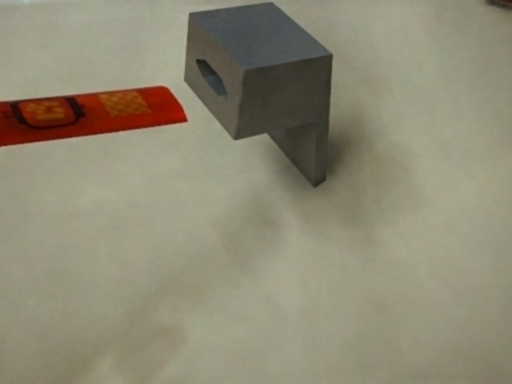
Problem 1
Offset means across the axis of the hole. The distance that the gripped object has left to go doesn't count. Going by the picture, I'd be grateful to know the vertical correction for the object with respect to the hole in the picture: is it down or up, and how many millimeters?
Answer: Up, 6 mm
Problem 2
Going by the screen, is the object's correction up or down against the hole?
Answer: The correction is up on the screen.
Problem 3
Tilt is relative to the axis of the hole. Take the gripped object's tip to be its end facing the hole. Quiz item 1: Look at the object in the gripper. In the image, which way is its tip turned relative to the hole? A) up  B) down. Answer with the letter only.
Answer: B
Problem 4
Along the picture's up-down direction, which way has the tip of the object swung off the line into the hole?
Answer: Downward
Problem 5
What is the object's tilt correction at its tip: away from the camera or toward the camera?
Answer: The tip needs 3.2° toward the camera.
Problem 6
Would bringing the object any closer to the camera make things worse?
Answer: No
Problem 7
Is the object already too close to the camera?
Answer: No
